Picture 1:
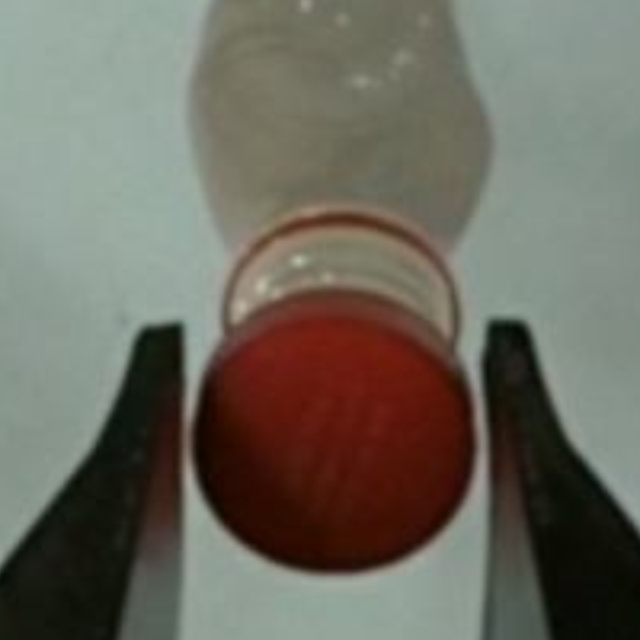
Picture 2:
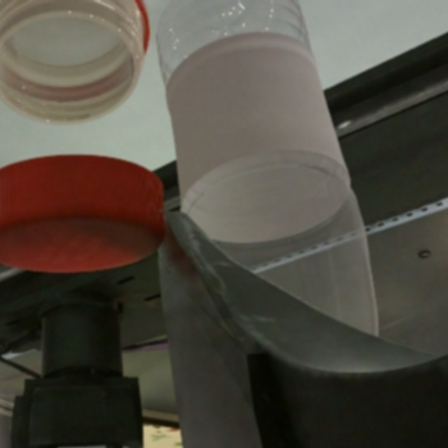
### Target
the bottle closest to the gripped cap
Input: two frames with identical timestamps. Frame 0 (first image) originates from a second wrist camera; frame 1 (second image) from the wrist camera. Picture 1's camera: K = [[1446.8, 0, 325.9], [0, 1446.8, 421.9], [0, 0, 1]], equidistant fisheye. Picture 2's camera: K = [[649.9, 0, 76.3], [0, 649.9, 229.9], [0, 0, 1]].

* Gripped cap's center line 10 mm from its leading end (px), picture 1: (333, 450)
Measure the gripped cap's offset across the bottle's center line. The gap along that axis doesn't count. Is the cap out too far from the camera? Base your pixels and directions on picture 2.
Yes
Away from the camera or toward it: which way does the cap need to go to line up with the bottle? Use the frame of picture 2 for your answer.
toward
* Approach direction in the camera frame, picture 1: [0.02, -0.63, 0.78]
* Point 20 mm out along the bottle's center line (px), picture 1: (338, 444)
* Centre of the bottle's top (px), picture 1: (340, 364)
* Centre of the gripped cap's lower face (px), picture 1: (334, 419)
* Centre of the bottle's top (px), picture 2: (64, 74)
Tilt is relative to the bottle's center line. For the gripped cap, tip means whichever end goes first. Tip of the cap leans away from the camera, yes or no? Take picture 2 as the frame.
No
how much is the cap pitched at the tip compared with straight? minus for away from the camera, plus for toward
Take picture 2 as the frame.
+13.5°
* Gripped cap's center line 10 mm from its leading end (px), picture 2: (70, 239)
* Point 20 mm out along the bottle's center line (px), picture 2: (65, 141)
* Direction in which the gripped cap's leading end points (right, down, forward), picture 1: [0.03, -0.43, 0.90]
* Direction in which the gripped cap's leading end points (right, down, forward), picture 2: [-0.03, -0.94, 0.34]
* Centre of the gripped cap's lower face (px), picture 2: (69, 195)
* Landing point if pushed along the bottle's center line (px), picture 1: (337, 312)
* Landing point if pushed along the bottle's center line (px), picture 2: (67, 105)
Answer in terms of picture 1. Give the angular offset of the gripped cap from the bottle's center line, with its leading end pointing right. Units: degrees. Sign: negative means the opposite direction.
+0.6
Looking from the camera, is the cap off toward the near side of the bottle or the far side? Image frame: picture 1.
Near side
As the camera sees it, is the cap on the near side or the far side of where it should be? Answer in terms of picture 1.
the near side
